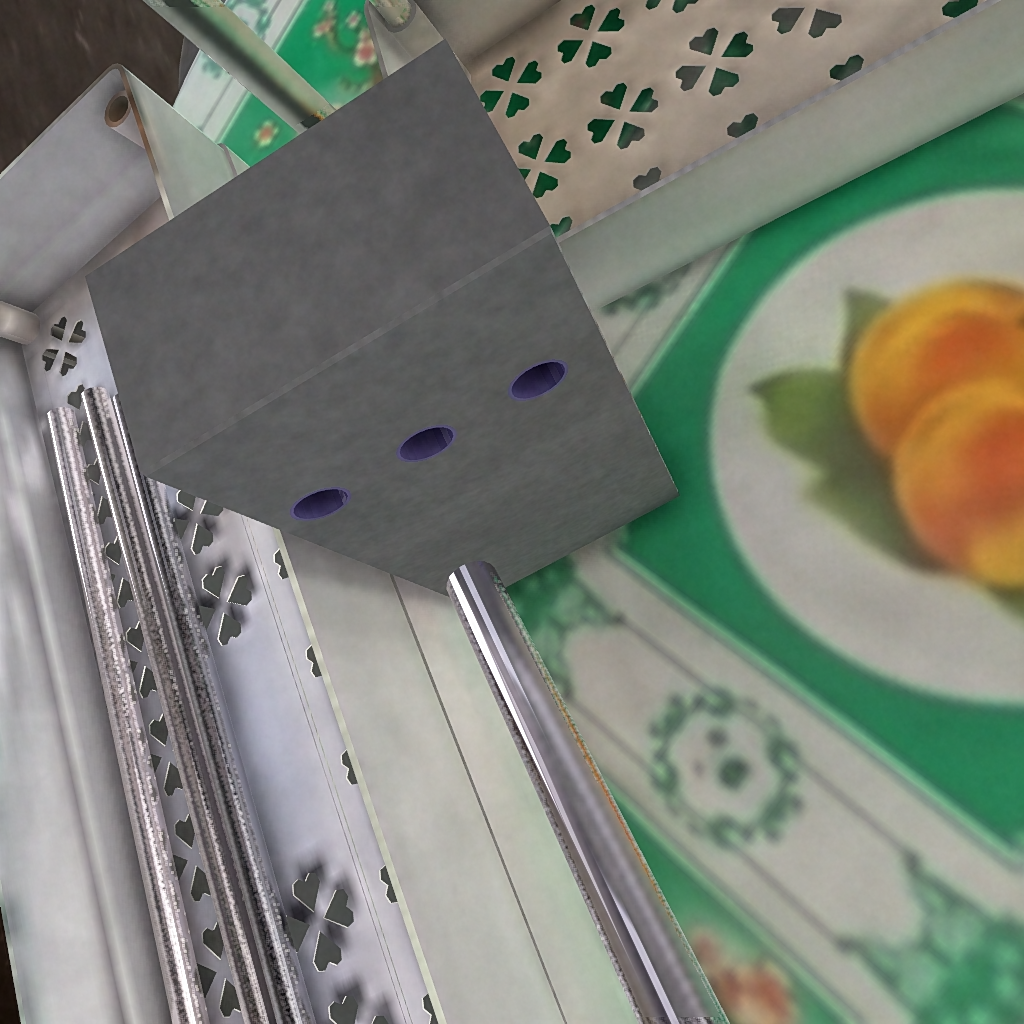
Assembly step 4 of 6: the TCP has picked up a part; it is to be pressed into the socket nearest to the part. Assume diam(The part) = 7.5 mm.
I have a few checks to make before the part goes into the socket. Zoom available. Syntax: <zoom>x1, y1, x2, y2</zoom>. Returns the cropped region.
<zoom>200, 360, 620, 780</zoom>
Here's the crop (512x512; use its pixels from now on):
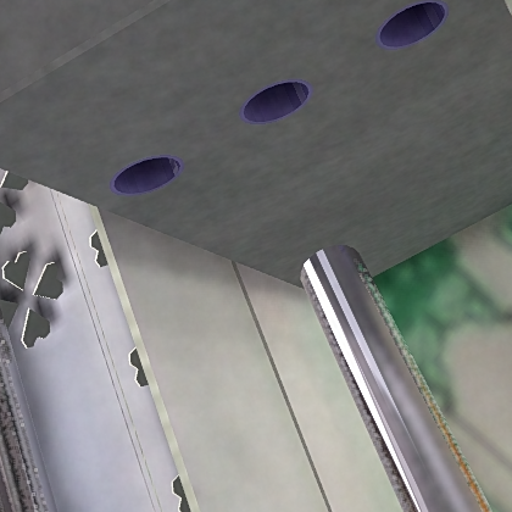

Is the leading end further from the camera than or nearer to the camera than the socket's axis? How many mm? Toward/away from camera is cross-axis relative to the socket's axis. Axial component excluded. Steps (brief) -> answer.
Leading end at (331, 269), socket at (276, 102)
Gap along the axis ≈ 24.6 mm
Pushed straight in, it lands at (257, 96)
Its miss has a component of 12.4 px nearer to the camera
Scale that way ≈ 3.69 px/mm
Offset = 12.4 / 3.69 = 3.4 mm
=> nearer, 3.4 mm

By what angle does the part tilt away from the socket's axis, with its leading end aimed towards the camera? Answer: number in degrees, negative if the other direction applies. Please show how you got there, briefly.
If it were straight, the part would be seen about 72° from end-on
It's seen about 48° from end-on
Its tail end leans 72 - 48 = 24° nearer to the camera, so its leading end points further from the camera
=> -24

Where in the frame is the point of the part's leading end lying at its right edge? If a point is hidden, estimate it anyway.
(360, 255)

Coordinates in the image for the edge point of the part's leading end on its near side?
(321, 249)

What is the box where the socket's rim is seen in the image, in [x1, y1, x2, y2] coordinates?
[243, 82, 308, 121]

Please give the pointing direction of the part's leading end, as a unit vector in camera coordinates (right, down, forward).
[-0.35, -0.61, 0.71]

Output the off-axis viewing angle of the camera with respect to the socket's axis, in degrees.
63 deg

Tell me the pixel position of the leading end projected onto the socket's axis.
(349, 270)
